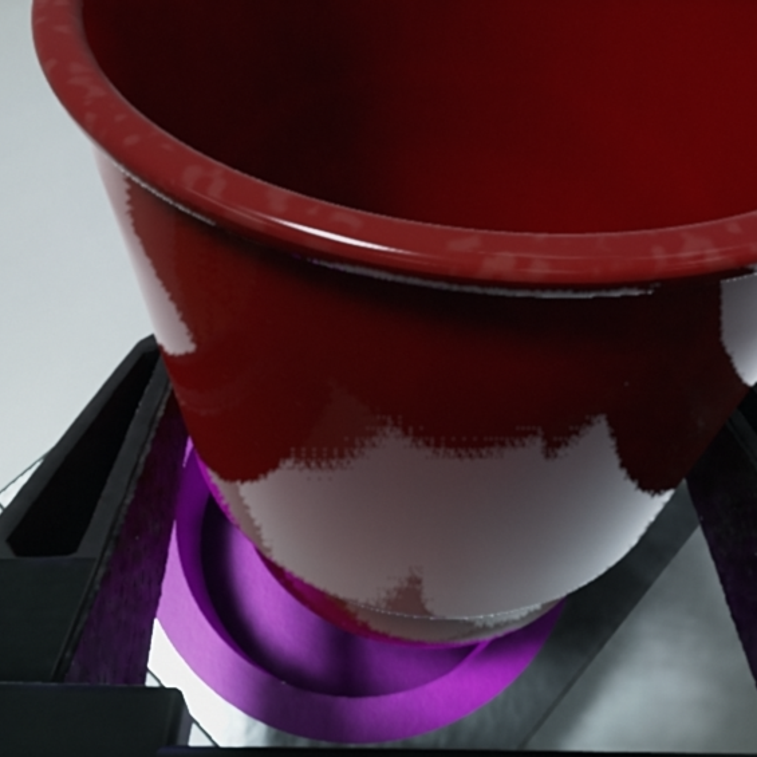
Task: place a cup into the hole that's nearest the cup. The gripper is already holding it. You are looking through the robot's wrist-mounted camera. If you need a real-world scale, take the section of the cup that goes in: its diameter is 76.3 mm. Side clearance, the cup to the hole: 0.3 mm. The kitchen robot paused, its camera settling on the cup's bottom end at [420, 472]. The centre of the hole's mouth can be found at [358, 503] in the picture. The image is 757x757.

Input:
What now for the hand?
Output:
Swing the cup's tail end 14° to the near side, pivoting on its lower end. Move the cup 11.8 mm left and 2.6 mm to the near side. Then push it straight in.
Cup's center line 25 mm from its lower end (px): [432, 391]
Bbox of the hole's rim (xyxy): [175, 343, 539, 697]
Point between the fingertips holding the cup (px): [431, 345]
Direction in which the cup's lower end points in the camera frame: [-0.02, 0.58, 0.81]
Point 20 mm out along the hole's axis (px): [357, 474]
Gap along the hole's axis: 17.1 mm
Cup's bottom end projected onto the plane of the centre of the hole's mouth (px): [414, 498]
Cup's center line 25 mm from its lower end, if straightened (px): [432, 423]
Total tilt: 14°
